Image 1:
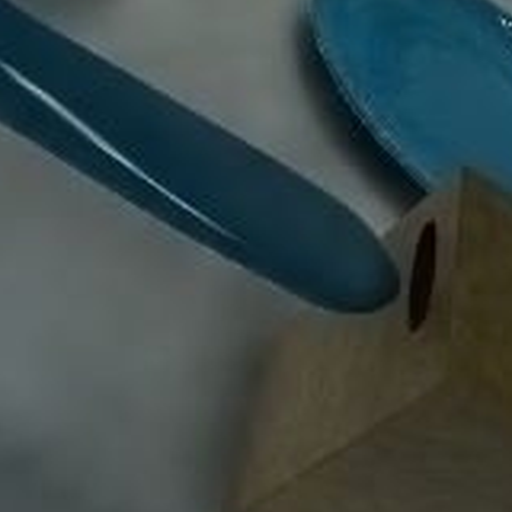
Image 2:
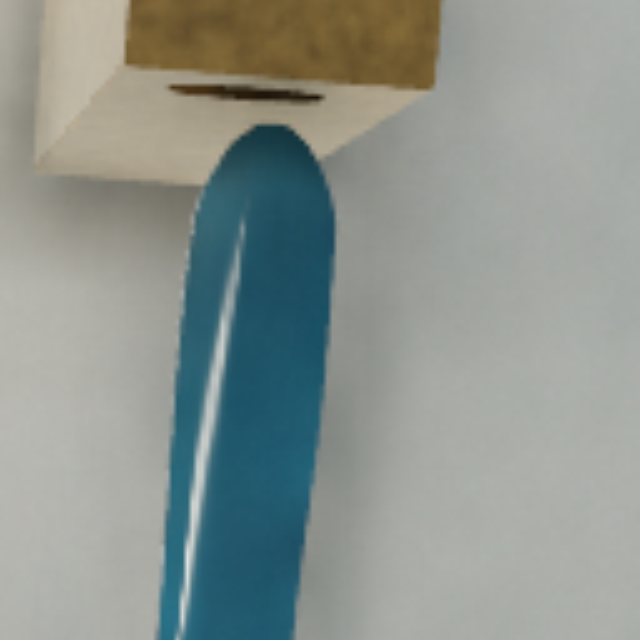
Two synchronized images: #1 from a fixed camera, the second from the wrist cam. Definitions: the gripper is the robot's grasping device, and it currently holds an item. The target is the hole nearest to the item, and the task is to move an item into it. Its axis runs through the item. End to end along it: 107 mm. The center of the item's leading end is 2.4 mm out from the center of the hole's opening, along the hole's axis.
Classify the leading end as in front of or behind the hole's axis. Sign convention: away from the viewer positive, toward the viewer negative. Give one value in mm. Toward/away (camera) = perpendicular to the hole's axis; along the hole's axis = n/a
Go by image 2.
1.8
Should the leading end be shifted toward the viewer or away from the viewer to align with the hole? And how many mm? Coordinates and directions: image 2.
Toward, 1.8 mm
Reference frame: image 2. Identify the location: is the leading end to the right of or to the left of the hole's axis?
Right
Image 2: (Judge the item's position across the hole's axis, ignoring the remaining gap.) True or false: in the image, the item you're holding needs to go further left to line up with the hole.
True
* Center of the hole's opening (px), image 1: (422, 272)
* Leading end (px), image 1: (394, 289)
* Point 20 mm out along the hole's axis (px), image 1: (257, 176)
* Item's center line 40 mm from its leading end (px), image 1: (43, 83)
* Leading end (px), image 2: (272, 126)
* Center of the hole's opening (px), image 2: (246, 93)
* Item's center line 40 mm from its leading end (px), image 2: (233, 584)
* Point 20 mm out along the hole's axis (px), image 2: (228, 328)
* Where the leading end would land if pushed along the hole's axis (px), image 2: (274, 98)
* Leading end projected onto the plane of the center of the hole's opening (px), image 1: (414, 300)
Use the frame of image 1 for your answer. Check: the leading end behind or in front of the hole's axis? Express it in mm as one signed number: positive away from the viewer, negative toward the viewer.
-1.1
